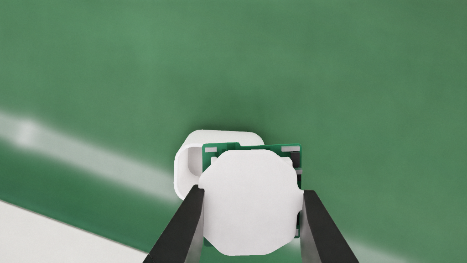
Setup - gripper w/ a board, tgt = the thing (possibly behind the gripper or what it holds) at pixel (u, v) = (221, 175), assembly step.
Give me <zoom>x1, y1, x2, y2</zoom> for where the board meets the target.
<zoom>150, 20, 390, 260</zoom>
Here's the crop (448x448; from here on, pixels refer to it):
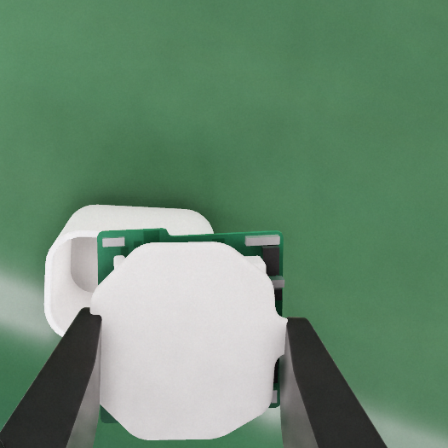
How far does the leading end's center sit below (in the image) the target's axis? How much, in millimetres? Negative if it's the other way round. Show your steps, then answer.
Leading end at (190, 325), target at (133, 289)
Gap along the axis ≈ 35.5 mm
Pushed straight on, it lands at (185, 282)
Its miss has a component of 8.0 px toward the top of the picture
Scale that way ≈ 4.11 px/mm
Offset = 8.0 / 4.11 = 1.9 mm
Final answer: -1.9
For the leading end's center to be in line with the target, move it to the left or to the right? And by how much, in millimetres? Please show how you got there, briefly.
Leading end at (190, 325), target at (133, 289)
Gap along the axis ≈ 35.5 mm
Pushed straight on, it lands at (185, 282)
Its miss has a component of 51.7 px to the right
Scale that way ≈ 4.22 px/mm
Offset = 51.7 / 4.22 = 12.3 mm
Final answer: Left, 12.3 mm
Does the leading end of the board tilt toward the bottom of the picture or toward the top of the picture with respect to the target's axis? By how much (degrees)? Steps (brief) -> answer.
Leading end at (190, 325)
10 mm back along its center line: (191, 341)
If it were straight, that would be at (191, 341)
The difference has a component of 0.4 px toward the top of the picture
At about 5.26 px/mm, that's 0.4 / 5.26 = 0.1 mm
Its back end leans asin(0.1 / 10) = 1° that way, so its leading end points toward the bottom of the picture
Final answer: Down, 1 degree
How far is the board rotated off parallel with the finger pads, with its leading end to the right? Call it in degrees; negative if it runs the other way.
-1
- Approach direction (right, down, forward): [0.01, -0.15, 0.99]
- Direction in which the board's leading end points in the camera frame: [0.01, -0.15, 0.99]
